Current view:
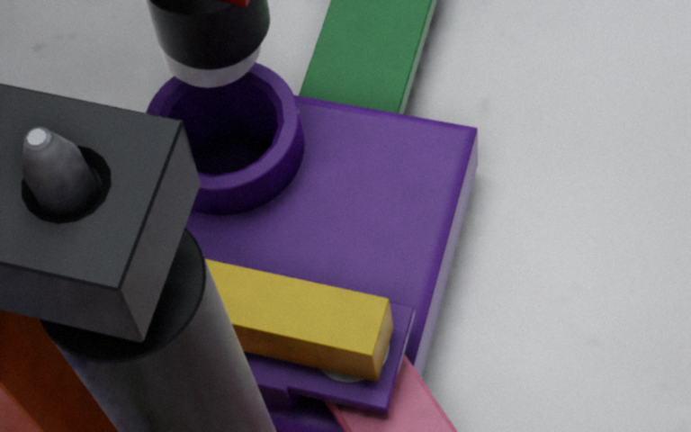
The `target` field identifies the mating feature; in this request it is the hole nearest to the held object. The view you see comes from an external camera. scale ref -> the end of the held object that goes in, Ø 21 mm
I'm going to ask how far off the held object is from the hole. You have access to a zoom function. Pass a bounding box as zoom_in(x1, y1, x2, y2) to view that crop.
zoom_in(90, 0, 410, 320)
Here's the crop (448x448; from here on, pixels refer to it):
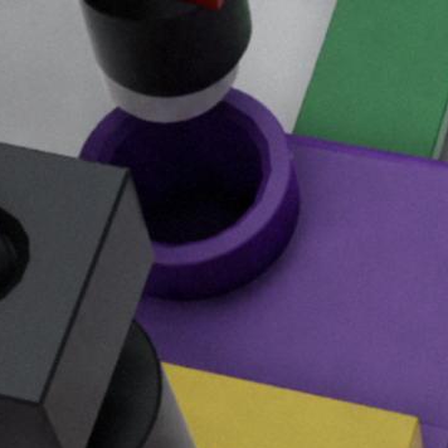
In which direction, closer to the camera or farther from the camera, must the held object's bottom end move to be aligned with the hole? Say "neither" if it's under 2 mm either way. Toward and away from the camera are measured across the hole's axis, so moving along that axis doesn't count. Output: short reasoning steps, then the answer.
Lower end at [172, 75], hole at [182, 170]
Gap along the axis ≈ 8.7 mm
Pushed straight in, it lands at [182, 107]
Its miss has a component of 59.4 px farther from the camera
Scale that way ≈ 5.24 px/mm
Offset = 59.4 / 5.24 = 11.3 mm
Answer: closer
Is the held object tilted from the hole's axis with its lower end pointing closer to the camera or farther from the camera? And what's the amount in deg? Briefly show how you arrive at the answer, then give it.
If it were straight, the held object would be seen about 38° from end-on
It's seen about 41° from end-on
Its top leans 41 - 38 = 3° farther from the camera, so its lower end points closer to the camera
Answer: 3° closer
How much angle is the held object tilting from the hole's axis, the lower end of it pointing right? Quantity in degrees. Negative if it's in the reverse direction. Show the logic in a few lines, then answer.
Lower end at [172, 75]
10 mm back along its center line: [162, 31]
If it were straight, that would be at [160, 35]
The difference has a component of 3.2 px right
At about 6.76 px/mm, that's 3.2 / 6.76 = 0.5 mm
Its top leans asin(0.5 / 10) = 3° that way, so its lower end points left
Answer: -3
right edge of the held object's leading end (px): [236, 57]
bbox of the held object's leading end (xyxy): [106, 24, 238, 127]
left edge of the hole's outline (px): [98, 196]
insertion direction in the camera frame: [0.09, 0.49, 0.87]
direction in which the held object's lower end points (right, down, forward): [0.07, 0.54, 0.84]
